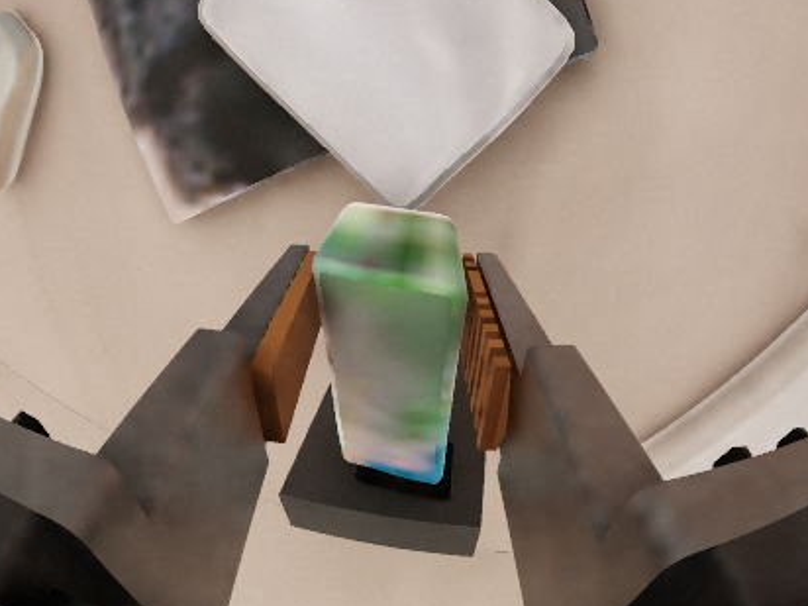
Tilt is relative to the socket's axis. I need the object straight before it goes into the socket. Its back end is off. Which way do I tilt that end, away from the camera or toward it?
Away from the camera.

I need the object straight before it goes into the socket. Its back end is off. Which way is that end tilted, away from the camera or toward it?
Toward the camera.

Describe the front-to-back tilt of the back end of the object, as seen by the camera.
Leaning toward the camera

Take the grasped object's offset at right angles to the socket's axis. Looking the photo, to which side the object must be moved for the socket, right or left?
Right

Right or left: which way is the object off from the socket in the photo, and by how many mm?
Left, 3.1 mm
